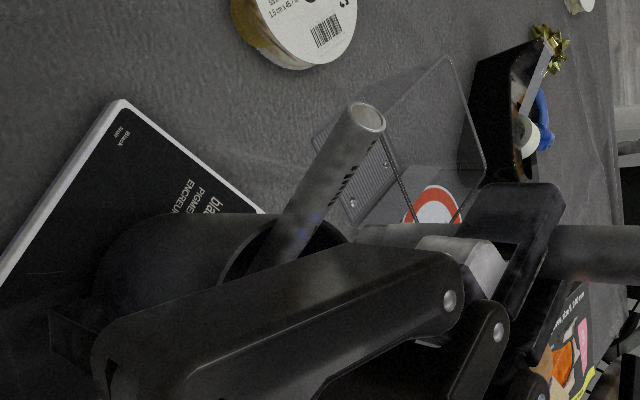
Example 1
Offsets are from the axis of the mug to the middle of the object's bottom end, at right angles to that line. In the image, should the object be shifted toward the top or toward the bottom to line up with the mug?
Toward the bottom
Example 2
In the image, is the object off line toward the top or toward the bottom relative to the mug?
Toward the top
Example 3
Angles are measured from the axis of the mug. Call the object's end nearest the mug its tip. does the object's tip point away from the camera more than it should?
yes
